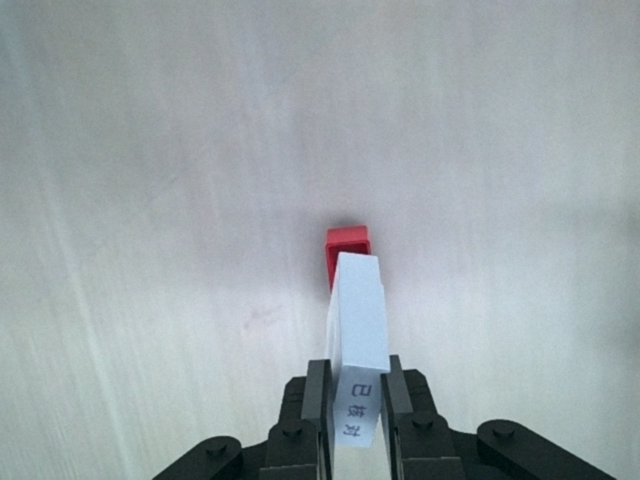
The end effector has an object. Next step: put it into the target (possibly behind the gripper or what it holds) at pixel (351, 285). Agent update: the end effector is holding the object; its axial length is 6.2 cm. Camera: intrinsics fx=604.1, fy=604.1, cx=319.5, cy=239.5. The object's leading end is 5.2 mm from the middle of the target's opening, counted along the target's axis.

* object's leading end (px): [351, 291]
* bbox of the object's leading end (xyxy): [326, 251, 378, 327]
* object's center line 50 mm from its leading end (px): [355, 380]
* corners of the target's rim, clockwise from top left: [327, 246], [367, 242], [375, 324], [337, 327]
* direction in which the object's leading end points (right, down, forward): [0.02, -0.50, 0.87]
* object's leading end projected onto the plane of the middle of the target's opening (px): [351, 286]
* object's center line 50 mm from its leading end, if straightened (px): [352, 350]

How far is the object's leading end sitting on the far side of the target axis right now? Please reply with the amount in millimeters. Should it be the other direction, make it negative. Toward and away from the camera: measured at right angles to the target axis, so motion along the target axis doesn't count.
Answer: +0.2

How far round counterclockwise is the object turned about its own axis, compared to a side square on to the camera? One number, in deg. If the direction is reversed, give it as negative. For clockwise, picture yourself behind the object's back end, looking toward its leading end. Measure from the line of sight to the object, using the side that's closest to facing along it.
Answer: -12

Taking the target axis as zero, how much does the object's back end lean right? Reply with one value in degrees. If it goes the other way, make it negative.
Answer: +1

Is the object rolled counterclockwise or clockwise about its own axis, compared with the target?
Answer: clockwise

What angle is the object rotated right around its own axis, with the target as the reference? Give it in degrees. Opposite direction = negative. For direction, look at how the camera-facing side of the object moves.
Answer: +15

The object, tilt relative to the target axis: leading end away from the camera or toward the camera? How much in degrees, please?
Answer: toward, 13°

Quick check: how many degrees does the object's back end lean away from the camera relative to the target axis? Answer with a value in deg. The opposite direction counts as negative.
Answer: +13

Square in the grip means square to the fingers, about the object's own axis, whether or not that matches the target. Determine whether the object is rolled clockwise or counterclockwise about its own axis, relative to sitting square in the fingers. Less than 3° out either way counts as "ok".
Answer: clockwise
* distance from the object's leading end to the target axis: 0.3 mm
